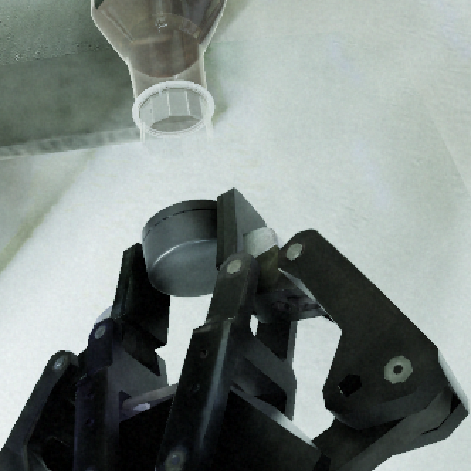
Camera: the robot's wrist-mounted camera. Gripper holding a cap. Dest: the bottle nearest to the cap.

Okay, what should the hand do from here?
Swing the cap's back end 3.5° to the left and 6.2° away from the viewer, pivoting on its leading end. Shift the cap 11 mm away from the viewer. Then slide it straight on.
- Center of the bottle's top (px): (177,137)
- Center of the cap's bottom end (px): (191,231)
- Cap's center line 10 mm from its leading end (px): (196,253)
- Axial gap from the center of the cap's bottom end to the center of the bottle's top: 55 mm
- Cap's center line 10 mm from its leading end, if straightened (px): (194,255)
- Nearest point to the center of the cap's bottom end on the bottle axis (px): (192,244)
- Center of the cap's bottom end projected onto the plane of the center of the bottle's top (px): (175,122)
